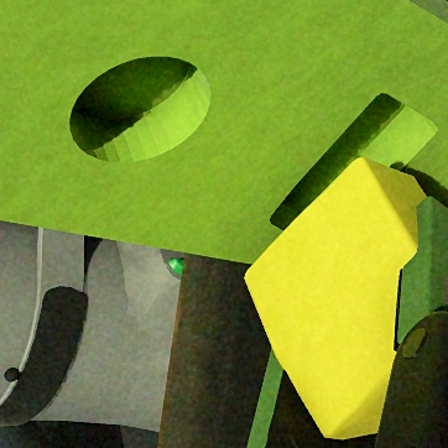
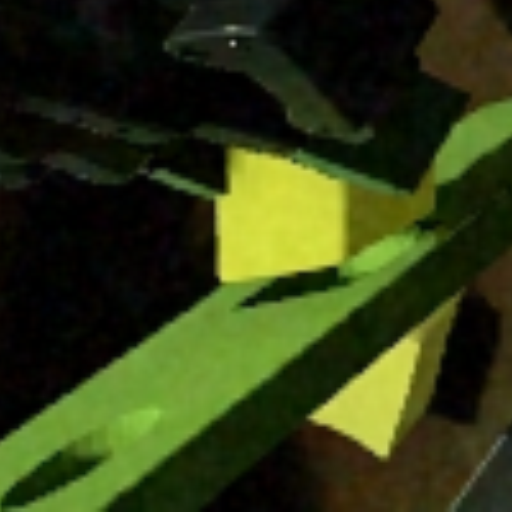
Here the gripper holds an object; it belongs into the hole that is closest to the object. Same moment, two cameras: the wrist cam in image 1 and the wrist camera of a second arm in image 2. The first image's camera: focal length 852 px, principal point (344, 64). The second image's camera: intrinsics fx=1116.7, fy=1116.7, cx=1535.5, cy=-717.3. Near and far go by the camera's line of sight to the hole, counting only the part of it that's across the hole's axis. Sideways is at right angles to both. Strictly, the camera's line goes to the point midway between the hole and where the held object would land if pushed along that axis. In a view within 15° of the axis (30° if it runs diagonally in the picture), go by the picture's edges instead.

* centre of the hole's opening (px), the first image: (350, 176)
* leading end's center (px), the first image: (323, 226)
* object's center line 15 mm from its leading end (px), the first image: (360, 292)
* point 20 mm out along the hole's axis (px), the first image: (397, 254)
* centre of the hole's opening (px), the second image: (344, 262)
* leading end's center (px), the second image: (333, 246)
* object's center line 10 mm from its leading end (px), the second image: (330, 206)
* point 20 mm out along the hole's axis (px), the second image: (330, 188)
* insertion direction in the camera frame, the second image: [0.24, 0.97, -0.04]
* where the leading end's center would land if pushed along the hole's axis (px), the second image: (339, 278)
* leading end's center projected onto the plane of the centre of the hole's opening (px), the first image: (306, 194)
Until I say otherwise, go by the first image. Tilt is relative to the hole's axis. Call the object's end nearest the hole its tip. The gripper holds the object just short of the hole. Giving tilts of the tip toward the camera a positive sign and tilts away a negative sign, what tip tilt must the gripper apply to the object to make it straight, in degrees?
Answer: -5°
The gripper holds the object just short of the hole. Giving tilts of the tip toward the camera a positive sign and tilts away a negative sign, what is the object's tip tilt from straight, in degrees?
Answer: +5°
